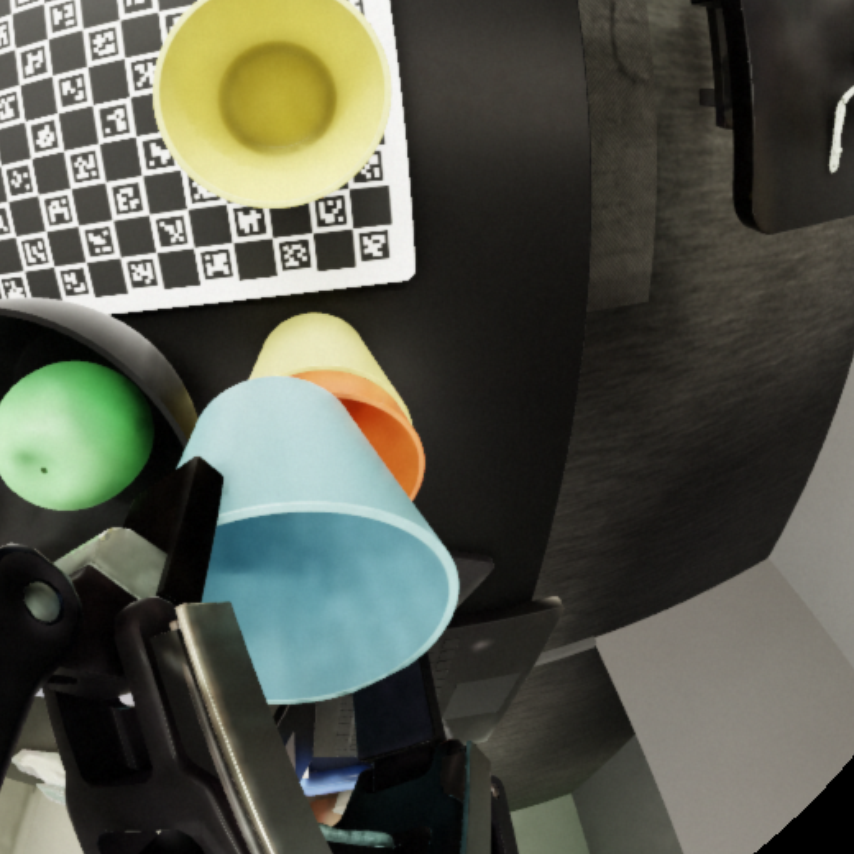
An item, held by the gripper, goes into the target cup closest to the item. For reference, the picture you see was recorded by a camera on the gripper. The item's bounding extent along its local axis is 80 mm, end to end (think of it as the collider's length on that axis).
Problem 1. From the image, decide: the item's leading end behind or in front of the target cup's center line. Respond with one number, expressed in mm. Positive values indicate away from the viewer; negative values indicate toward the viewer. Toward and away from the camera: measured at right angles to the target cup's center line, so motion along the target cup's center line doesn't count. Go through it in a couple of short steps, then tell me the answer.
Leading end at (274,446), target cup at (324,478)
Gap along the axis ≈ 5.0 mm
Pushed straight in, it lands at (275,438)
Its miss has a component of 40.6 px toward the viewer
Scale that way ≈ 2.08 px/mm
Offset = 40.6 / 2.08 = 19.5 mm
So: -19.5
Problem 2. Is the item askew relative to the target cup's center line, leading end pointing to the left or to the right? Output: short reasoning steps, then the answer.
Leading end at (274,446)
50 mm back along its center line: (284,542)
If it were straight, that would be at (269,551)
The difference has a component of 15.1 px to the right
At about 3.66 px/mm, that's 15.1 / 3.66 = 4.1 mm
Its back end leans asin(4.1 / 50) = 5° that way, so its leading end points to the left
So: Left
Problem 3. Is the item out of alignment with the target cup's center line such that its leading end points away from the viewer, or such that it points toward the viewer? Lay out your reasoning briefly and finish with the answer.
If it were straight, the item would be seen about 37° from end-on
It's seen about 33° from end-on
Its back end leans 37 - 33 = 4° toward the viewer, so its leading end points away from the viewer
So: Away
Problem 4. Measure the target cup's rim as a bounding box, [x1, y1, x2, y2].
[231, 400, 418, 540]
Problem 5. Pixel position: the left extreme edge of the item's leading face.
(194,450)
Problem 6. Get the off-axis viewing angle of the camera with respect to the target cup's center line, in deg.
40
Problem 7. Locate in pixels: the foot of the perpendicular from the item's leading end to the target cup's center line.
(325,486)
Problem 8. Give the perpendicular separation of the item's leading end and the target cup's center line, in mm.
26.7
